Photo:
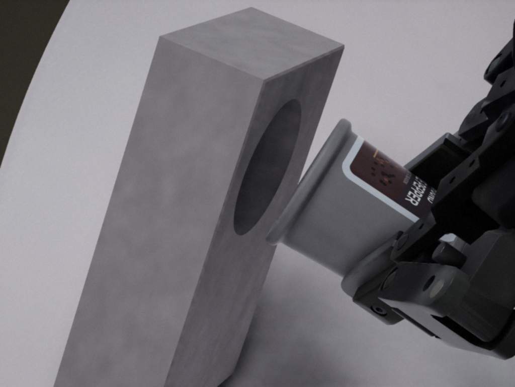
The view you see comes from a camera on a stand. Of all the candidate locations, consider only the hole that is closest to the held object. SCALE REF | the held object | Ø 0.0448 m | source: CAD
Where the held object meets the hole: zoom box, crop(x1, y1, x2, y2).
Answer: crop(150, 80, 390, 320)
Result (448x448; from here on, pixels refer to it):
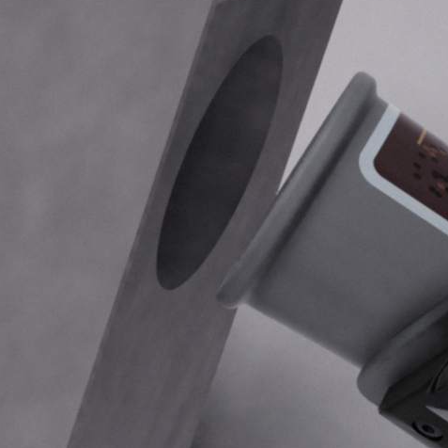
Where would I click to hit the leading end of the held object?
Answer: (284, 182)
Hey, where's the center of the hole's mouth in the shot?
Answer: (220, 163)
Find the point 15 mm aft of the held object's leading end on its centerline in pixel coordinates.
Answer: (360, 232)
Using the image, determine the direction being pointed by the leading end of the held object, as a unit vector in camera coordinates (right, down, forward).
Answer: [-0.84, -0.55, 0.00]
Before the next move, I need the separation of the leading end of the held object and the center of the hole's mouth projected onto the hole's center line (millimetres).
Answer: 11.9
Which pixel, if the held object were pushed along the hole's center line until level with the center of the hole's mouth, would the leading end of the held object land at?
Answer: (220, 154)
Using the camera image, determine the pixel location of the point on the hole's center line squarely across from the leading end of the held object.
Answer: (284, 190)
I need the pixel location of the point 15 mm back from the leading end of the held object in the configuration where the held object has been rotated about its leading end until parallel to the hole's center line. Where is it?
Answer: (366, 217)
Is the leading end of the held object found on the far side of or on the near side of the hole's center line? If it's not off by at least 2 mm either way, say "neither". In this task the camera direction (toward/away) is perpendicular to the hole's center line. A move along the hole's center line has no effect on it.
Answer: Near side
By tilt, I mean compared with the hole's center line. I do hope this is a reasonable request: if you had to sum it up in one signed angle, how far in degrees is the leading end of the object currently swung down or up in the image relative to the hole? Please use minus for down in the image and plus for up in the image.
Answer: +10°
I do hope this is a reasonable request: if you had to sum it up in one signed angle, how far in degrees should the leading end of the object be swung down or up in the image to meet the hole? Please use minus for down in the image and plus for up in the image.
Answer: -10°
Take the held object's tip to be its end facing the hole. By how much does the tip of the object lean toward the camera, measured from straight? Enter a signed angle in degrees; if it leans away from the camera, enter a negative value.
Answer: 15°
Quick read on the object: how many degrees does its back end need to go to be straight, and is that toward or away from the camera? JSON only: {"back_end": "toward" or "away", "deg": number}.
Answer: {"back_end": "toward", "deg": 15}
